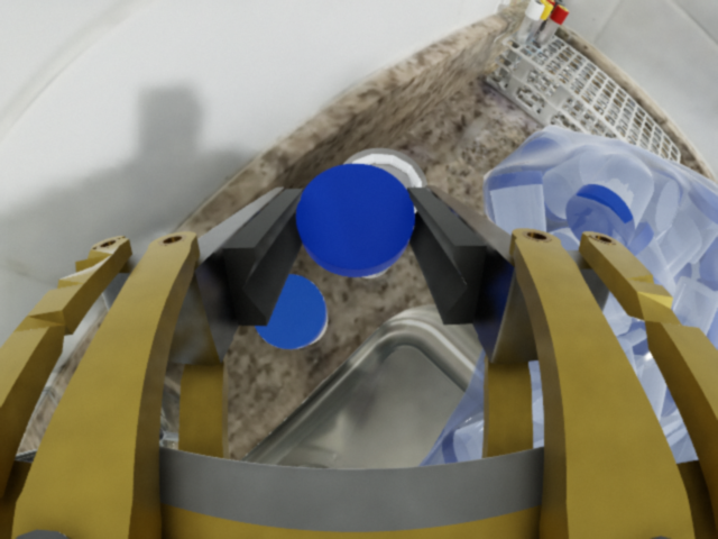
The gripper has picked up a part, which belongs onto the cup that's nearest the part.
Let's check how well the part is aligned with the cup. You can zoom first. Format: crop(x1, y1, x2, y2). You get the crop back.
crop(210, 120, 490, 400)
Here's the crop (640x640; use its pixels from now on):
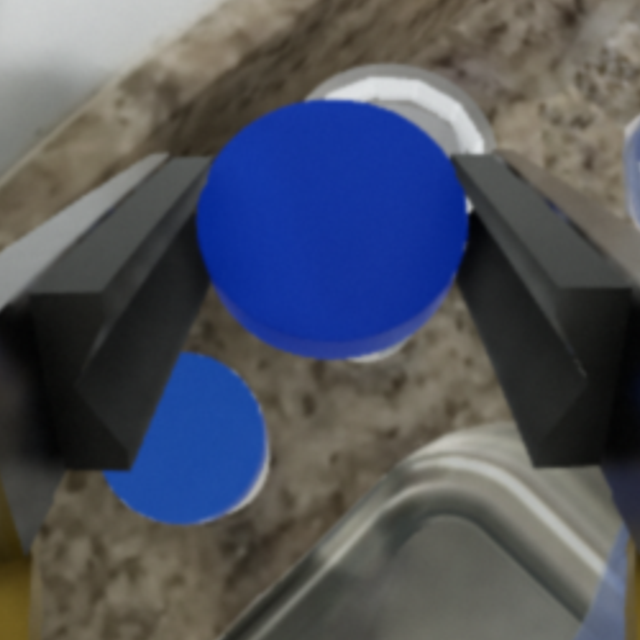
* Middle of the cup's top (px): (392, 153)
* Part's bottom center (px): (332, 235)
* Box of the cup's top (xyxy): [297, 77, 484, 240]
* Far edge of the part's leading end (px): (344, 128)
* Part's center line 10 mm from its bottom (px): (332, 209)
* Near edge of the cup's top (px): (385, 240)
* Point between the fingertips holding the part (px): (333, 205)
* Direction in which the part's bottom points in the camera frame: [-0.01, 0.29, 0.96]
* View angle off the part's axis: 25°
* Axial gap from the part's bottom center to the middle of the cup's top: 12.7 mm
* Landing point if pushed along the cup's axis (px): (332, 261)
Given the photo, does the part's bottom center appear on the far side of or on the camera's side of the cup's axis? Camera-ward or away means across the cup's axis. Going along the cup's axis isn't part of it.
Camera's side
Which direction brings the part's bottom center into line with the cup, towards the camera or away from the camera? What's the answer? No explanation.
Away
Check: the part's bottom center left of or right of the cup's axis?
Left
